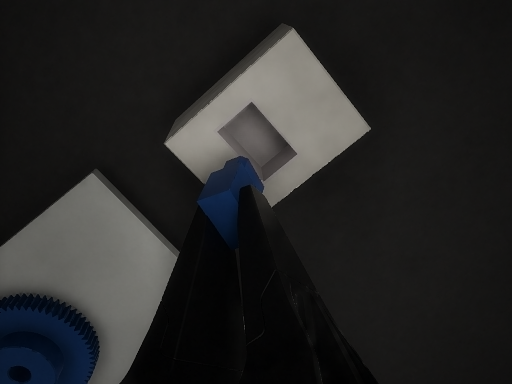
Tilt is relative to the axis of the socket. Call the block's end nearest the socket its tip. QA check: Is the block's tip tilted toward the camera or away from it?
The tip is tilted 10° toward the camera.

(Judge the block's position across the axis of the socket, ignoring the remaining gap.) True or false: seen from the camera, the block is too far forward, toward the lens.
False

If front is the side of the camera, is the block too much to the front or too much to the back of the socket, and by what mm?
Too much to the back, 10.7 mm.

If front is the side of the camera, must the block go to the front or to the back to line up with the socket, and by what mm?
To the front, 10.7 mm.

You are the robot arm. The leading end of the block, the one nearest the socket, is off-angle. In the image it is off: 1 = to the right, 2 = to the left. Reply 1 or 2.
1

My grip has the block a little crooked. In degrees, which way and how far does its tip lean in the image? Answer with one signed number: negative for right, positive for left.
-14°

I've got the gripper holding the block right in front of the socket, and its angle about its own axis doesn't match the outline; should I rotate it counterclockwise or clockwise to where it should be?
Rotate it 14° counterclockwise.

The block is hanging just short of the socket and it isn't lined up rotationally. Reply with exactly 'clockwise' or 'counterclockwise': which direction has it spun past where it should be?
clockwise

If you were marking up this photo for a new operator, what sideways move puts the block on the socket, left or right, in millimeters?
Right, 5.2 mm

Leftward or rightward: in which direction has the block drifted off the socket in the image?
Leftward

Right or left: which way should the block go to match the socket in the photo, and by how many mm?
Right, 5.2 mm
